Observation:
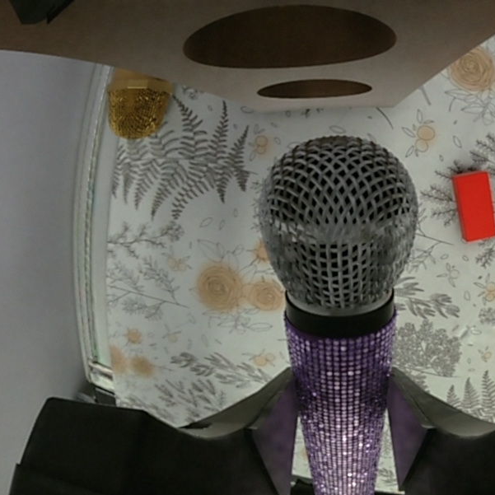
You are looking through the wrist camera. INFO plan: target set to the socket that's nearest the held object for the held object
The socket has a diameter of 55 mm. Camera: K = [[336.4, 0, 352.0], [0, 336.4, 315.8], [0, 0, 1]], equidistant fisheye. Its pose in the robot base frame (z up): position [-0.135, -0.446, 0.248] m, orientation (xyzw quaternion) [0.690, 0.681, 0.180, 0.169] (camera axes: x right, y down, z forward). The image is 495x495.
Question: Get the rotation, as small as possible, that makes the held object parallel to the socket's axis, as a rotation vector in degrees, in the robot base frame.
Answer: [0, -4, 1]
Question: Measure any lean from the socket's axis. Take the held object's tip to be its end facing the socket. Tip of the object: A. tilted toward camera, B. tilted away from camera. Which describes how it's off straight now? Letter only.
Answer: A
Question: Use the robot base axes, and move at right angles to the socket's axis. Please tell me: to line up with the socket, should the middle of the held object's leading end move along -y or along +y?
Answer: -y
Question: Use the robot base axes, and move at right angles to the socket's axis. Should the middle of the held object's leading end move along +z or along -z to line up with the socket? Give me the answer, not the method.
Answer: +z
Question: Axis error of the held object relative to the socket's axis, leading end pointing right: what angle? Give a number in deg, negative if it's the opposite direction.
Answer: 0
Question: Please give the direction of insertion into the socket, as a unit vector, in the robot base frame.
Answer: [-1.00, 0.00, 0.00]
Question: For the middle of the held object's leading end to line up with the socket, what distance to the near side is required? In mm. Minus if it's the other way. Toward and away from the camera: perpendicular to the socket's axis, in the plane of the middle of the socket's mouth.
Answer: 12.7
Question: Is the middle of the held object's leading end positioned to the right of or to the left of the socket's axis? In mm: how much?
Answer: right, 13.0 mm
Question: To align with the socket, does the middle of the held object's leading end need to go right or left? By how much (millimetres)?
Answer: left, 13.0 mm
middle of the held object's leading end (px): (337, 134)
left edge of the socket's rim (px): (189, 59)
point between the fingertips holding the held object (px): (341, 363)
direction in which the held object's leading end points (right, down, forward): [0.00, -0.84, -0.54]
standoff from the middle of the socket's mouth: 25.8 mm
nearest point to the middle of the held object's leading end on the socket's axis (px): (291, 134)
